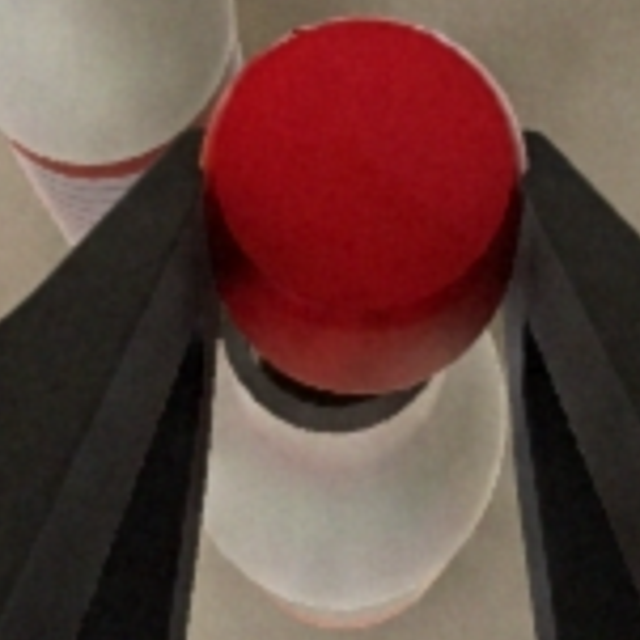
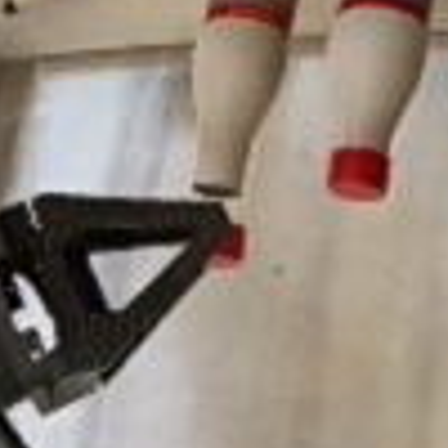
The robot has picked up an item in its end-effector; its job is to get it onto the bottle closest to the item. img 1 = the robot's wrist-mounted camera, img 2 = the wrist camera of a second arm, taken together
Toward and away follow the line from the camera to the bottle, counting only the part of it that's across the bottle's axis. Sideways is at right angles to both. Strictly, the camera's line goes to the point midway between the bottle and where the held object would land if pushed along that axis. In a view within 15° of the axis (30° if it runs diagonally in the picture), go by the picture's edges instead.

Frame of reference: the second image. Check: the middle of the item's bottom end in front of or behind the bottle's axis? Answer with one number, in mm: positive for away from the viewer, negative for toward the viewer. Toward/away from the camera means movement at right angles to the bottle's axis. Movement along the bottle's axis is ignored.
2.4
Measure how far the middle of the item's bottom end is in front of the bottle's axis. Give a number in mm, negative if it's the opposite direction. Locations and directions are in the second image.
-2.4
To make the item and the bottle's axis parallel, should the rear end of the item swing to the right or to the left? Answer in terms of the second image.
left
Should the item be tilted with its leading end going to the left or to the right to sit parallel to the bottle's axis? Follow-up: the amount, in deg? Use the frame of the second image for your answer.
6 degrees right
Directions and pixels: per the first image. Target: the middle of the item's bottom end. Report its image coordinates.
[362, 228]
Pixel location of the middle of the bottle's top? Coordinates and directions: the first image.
[336, 299]
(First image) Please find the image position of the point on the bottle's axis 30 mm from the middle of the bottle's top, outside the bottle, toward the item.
[331, 201]
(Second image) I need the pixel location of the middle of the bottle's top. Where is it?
[216, 191]
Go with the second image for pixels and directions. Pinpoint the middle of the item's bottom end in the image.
[216, 227]
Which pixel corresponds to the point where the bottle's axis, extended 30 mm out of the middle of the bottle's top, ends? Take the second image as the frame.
[205, 264]
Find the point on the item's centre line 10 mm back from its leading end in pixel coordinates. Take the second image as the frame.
[215, 252]
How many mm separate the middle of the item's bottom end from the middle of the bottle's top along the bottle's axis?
14.1 mm
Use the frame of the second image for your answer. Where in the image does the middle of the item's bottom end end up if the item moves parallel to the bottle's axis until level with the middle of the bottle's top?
[221, 193]
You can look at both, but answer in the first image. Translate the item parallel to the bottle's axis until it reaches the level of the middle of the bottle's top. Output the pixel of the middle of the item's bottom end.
[361, 271]
